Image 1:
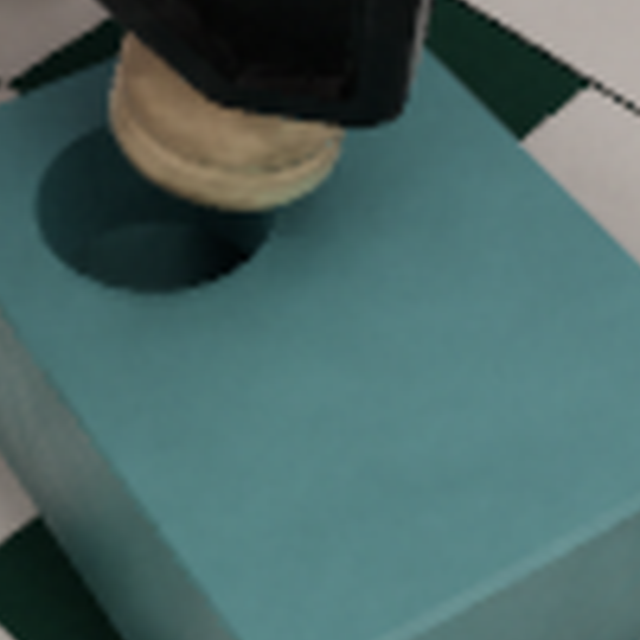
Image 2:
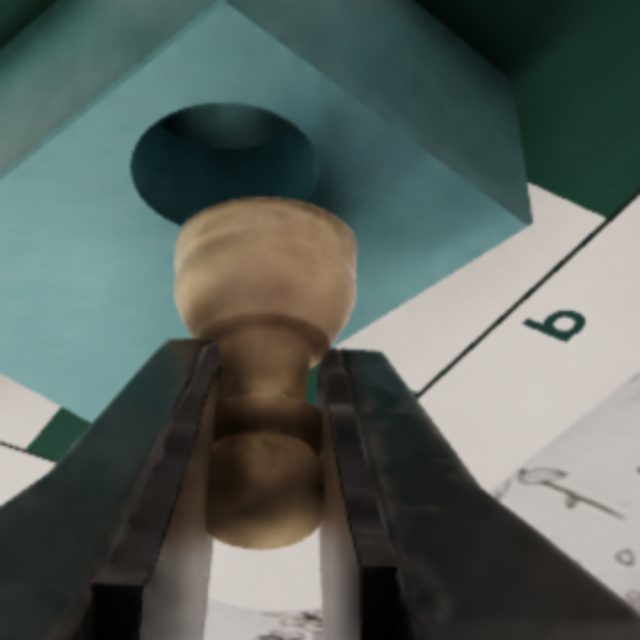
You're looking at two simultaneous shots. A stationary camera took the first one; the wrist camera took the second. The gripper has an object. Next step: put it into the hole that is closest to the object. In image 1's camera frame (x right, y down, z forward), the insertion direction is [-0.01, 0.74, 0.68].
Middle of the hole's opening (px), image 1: (155, 201)
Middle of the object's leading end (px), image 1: (225, 122)
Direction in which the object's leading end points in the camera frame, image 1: [-0.17, 0.68, 0.71]
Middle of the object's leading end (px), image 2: (266, 244)
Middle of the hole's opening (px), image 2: (225, 170)
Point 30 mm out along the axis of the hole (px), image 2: (216, 447)
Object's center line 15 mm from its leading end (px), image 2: (262, 394)
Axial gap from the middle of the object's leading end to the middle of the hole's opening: 5 mm
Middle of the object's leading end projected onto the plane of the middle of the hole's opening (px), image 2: (266, 202)
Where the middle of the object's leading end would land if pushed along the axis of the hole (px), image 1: (225, 174)

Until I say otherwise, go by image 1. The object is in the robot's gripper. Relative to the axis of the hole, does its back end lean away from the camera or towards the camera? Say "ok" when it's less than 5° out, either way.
ok

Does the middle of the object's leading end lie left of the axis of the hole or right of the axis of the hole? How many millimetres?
5 mm right

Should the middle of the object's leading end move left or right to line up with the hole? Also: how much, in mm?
5 mm left

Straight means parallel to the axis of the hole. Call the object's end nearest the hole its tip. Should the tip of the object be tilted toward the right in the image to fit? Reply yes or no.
yes

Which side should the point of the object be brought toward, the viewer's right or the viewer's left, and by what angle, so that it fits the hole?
The viewer's right, 9°

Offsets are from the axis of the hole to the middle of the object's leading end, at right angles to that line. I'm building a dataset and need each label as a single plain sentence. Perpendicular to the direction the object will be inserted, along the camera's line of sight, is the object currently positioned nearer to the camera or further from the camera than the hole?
It is positioned further from the camera.

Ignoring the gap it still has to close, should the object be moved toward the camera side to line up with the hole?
Yes
